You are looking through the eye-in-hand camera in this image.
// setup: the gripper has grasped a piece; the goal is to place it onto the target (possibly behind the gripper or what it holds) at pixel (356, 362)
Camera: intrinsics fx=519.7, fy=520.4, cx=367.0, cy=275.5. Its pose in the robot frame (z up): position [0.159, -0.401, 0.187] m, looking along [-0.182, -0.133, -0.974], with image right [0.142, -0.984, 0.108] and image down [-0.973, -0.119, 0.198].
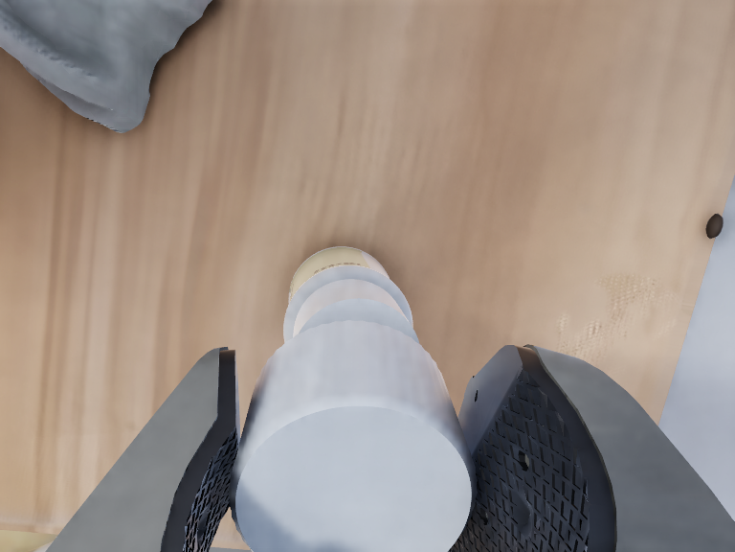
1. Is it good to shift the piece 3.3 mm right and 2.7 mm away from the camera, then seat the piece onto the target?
No. Swing the piece's rear end 4° right and 8° toward the camera, pivoting on its leading end. Then make that move, and slide it straight on.
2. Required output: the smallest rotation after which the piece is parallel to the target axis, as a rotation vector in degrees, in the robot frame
[2, 9, 0]
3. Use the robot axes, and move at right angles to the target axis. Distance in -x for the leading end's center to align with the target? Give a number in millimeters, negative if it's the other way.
1.4
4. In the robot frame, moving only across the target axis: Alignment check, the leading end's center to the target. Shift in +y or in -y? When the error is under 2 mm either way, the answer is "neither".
-y
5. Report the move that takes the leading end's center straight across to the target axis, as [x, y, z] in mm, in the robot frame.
[-1.4, -4.0, 0.0]
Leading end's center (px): [350, 408]
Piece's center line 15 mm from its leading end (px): [353, 463]
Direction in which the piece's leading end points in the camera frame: [-0.06, -0.35, 0.94]
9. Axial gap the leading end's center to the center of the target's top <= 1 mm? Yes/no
No
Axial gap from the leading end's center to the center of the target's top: 29.0 mm
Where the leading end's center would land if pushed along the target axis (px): [341, 355]
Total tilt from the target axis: 9°
